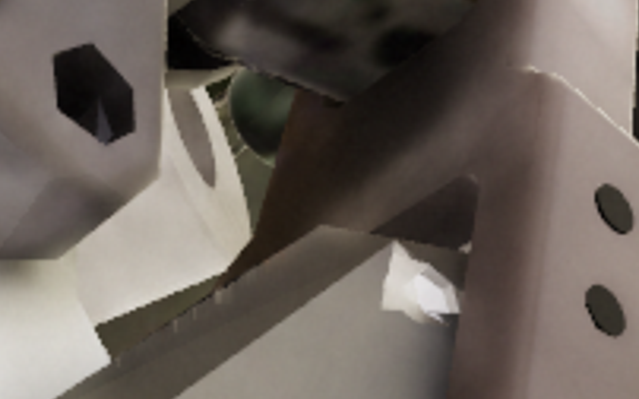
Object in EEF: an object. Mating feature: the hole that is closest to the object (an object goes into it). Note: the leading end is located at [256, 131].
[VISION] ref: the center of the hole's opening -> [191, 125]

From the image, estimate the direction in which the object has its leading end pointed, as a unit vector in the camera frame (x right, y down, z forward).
[-0.67, 0.69, 0.27]

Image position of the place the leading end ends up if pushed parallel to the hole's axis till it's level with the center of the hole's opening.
[199, 155]

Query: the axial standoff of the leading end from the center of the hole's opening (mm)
6

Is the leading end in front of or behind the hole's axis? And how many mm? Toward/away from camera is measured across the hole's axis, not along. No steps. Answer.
2 mm in front

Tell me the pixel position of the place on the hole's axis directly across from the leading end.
[247, 101]

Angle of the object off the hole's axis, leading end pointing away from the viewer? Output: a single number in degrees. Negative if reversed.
+12

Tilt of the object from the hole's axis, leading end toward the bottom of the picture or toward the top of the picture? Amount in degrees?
20 deg down

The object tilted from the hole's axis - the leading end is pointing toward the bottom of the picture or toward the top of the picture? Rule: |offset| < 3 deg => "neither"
down

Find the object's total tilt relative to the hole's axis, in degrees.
24
